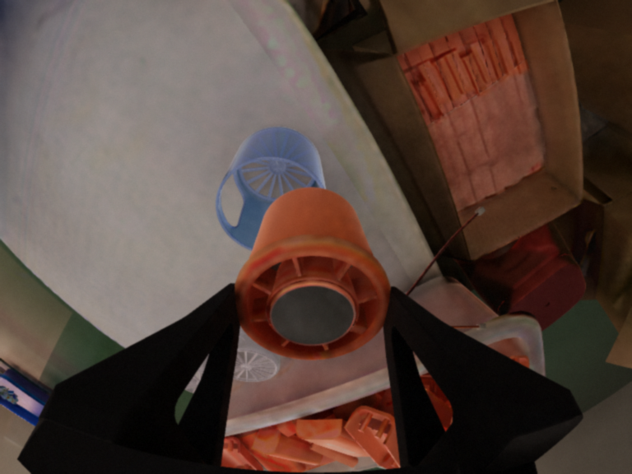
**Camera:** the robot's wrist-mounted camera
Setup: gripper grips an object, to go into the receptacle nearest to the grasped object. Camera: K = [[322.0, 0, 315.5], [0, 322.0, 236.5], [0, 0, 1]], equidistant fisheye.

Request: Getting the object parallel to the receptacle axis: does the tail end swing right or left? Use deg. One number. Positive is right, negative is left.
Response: 1.6
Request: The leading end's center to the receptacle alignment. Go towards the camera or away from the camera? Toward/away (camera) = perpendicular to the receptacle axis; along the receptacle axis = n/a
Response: Towards
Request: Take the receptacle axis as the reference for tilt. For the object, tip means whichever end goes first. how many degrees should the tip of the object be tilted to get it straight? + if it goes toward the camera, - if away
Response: +5.6°
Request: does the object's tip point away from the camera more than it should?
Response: yes
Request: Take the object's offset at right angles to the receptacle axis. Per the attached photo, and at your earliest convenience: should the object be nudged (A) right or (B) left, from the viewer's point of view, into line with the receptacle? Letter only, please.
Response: B
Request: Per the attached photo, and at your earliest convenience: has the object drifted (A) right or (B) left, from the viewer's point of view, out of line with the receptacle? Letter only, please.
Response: A
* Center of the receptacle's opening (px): [271, 210]
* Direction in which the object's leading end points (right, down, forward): [-0.02, -0.51, 0.86]
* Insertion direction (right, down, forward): [-0.05, -0.59, 0.81]
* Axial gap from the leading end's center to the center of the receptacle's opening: 4.4 mm
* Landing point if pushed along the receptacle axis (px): [310, 228]
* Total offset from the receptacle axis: 22.0 mm
